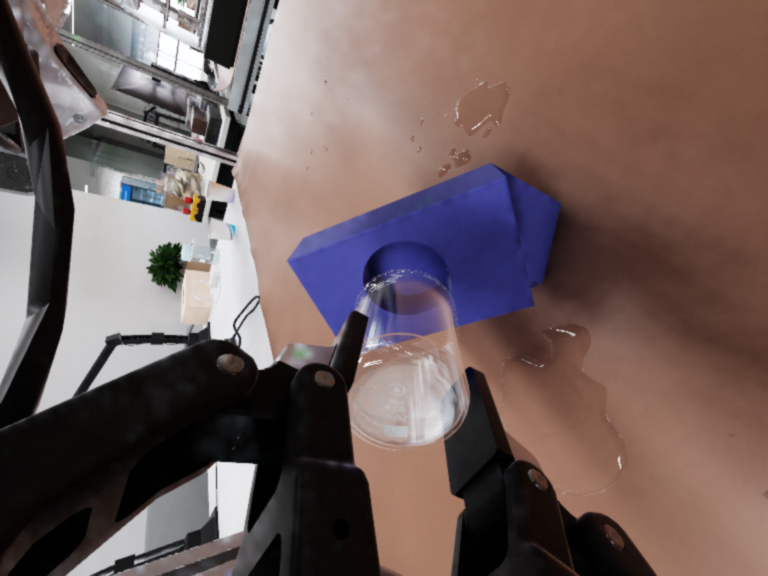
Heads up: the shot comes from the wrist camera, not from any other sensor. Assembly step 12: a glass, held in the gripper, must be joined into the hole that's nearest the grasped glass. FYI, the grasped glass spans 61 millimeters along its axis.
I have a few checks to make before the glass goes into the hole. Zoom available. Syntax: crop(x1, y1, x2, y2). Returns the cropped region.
crop(290, 190, 660, 560)
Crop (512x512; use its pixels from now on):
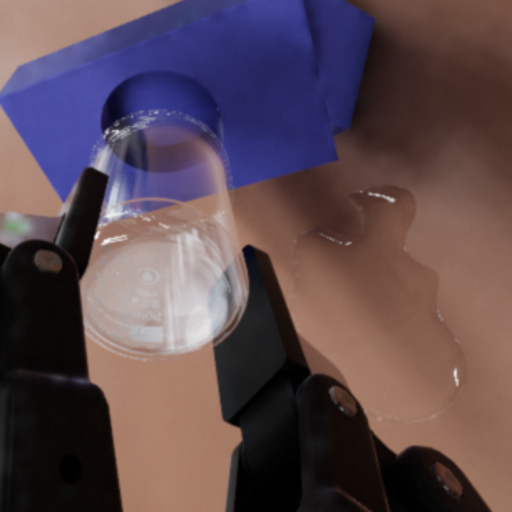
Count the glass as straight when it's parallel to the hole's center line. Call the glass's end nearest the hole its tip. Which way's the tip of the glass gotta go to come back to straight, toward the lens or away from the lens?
Toward
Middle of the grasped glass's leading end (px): (162, 176)
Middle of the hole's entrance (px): (164, 127)
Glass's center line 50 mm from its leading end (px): (161, 274)
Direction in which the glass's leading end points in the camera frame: [0.08, -0.40, 0.91]
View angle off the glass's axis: 29°
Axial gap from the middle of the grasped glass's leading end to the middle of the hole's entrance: 34 mm
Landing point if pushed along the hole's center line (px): (163, 127)
